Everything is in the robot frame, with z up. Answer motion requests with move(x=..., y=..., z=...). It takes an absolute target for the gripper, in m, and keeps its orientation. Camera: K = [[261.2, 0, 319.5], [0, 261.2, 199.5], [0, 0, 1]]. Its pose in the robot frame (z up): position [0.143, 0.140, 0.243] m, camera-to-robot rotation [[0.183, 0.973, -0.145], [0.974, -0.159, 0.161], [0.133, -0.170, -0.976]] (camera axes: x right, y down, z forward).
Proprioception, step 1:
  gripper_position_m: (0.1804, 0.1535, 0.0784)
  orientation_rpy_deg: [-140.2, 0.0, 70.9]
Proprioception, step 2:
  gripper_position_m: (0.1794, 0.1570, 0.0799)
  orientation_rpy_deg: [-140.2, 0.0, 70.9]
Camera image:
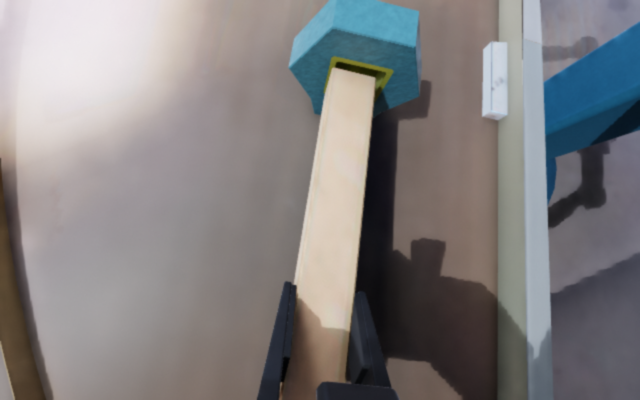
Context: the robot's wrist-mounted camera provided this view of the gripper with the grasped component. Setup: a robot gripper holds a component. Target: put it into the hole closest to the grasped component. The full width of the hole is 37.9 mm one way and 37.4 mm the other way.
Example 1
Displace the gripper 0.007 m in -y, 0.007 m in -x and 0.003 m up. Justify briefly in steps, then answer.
Now at (0.1794, 0.1570, 0.0799)
Move by (-0.0070, -0.0070, 0.0030)
x: 0.1794 - 0.0070 = 0.1724
y: 0.1570 - 0.0070 = 0.1500
z: 0.0799 + 0.0030 = 0.0829
Answer: move(x=0.1724, y=0.1500, z=0.0829)
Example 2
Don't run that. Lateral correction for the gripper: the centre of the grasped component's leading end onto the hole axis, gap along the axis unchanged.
move(x=0.1809, y=0.1613, z=0.0806)
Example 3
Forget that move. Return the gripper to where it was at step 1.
move(x=0.1804, y=0.1535, z=0.0784)
